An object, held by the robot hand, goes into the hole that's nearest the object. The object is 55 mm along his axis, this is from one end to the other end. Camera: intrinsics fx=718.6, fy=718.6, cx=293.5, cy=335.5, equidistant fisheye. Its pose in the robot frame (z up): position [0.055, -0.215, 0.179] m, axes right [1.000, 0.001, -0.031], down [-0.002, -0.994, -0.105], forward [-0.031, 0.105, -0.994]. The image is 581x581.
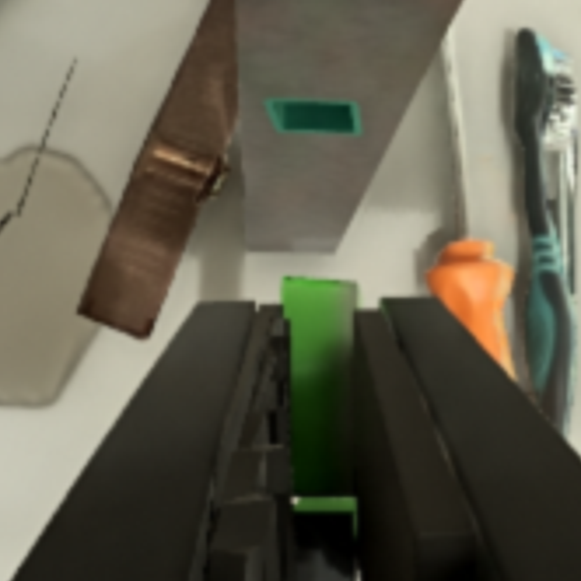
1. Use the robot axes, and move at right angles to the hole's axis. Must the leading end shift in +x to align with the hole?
No

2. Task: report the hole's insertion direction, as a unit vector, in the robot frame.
[0.00, 1.00, 0.00]

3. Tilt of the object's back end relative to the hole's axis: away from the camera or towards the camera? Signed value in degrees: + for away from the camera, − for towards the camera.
-7

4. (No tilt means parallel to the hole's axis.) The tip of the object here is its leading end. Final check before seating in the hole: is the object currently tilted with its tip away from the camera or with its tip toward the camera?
It is tilted with its tip 7° away from the camera.

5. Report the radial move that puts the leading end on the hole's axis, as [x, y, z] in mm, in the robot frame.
[-0.8, 0.0, -6.9]

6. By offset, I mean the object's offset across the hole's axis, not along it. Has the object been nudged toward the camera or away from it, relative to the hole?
Toward it

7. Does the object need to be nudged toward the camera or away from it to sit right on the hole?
Away from it

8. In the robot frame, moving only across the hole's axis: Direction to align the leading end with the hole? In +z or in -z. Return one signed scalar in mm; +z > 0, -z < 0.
-6.9

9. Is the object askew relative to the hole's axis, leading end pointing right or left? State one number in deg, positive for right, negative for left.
0

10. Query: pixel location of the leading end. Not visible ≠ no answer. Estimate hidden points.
x=323, y=282

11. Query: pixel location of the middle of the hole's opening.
x=315, y=117

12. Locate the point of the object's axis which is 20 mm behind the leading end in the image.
x=323, y=450

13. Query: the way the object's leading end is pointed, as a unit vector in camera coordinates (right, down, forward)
[0.01, -0.98, 0.22]

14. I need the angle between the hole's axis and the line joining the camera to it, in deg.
67

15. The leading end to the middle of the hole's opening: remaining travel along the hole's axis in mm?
24.2 mm
